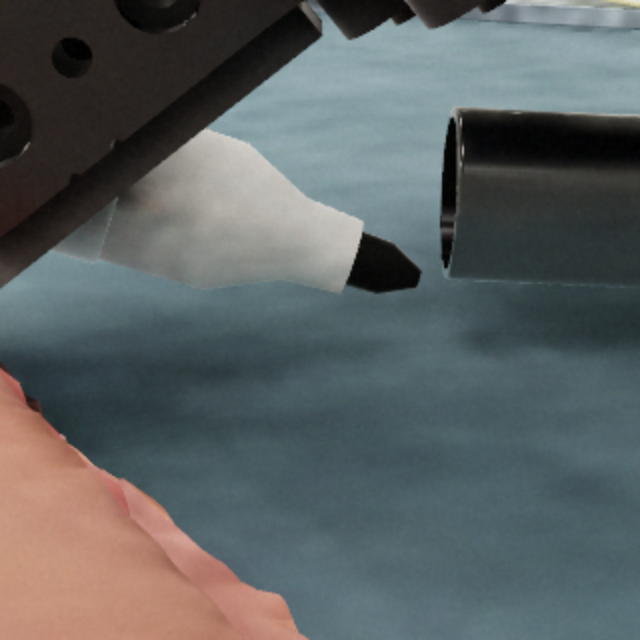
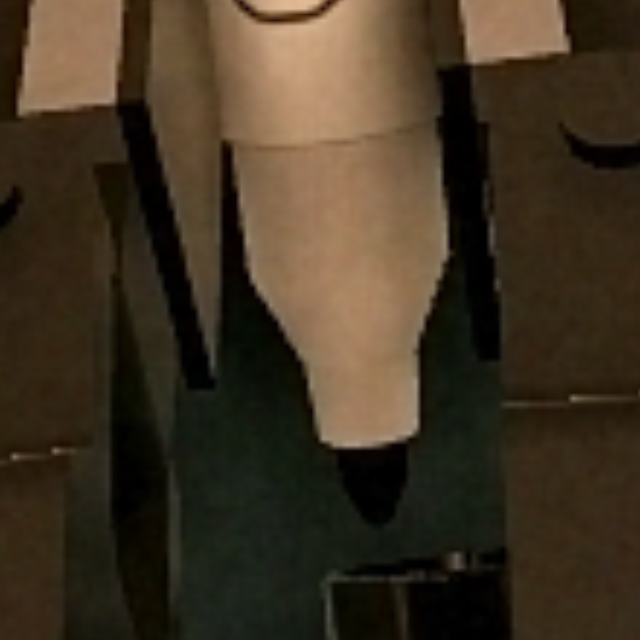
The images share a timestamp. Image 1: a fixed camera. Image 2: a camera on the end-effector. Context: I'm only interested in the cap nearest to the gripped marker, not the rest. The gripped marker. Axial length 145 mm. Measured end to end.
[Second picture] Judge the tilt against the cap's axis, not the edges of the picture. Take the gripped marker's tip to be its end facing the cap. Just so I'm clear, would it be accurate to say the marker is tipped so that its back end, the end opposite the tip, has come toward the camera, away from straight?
Yes
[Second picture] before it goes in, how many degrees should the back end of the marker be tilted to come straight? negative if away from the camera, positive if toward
-16°
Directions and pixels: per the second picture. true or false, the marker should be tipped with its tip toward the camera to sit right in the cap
true
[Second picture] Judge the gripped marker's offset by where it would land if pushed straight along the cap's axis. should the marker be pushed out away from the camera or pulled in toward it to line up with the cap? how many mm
pulled in toward the camera, 7 mm
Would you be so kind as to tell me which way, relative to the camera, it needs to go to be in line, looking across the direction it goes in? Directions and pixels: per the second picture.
Toward the camera
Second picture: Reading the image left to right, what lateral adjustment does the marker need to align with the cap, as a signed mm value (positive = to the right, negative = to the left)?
+4 mm
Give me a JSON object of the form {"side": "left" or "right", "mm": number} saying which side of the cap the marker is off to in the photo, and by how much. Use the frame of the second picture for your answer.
{"side": "left", "mm": 4}
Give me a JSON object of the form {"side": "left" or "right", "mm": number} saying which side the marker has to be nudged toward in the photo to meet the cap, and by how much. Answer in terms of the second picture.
{"side": "right", "mm": 4}
